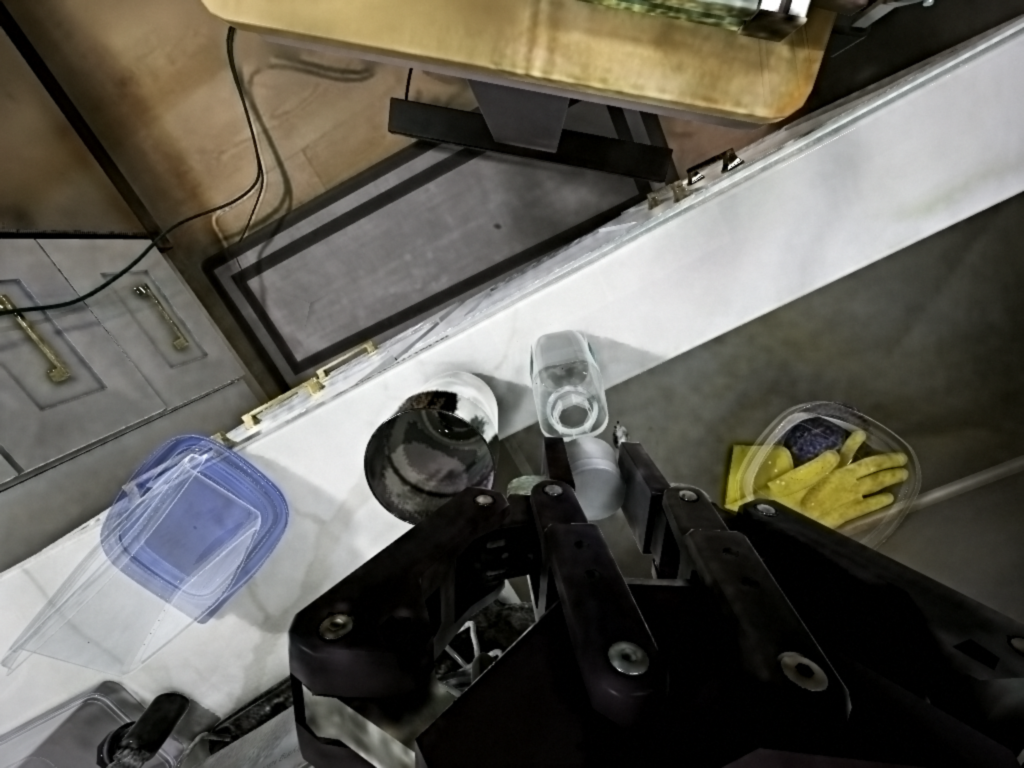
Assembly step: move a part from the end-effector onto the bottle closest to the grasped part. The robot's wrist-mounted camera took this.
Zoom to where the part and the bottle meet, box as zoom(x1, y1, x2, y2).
zoom(510, 400, 660, 550)
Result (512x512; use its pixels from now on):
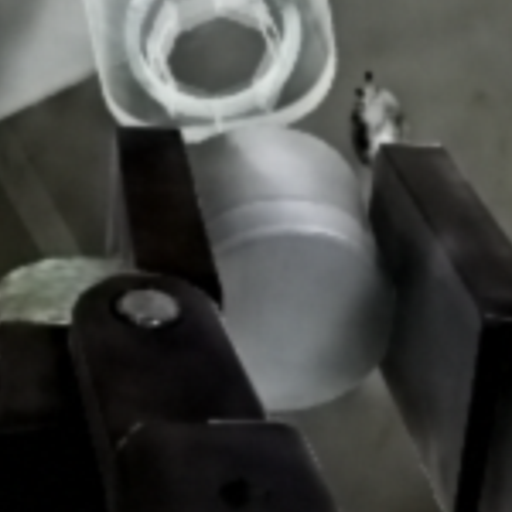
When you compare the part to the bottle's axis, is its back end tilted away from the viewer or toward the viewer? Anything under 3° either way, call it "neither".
away
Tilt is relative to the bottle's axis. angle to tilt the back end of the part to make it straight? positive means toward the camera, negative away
+10°
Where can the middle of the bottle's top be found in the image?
x=219, y=71
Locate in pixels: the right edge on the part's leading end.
x=360, y=191
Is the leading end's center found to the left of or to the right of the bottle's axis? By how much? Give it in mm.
0.5 mm right
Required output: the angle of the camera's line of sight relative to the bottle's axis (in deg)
22
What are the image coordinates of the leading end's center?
x=255, y=212
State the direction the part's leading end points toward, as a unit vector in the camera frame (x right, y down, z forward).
[0.00, -0.44, 0.90]
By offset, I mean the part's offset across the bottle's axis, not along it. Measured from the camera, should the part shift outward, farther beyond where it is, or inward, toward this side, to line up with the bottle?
Inward
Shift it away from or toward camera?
Toward
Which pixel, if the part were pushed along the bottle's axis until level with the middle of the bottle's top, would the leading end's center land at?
x=228, y=91
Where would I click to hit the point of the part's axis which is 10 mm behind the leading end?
x=269, y=269
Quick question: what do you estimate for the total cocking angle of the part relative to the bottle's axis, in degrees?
10
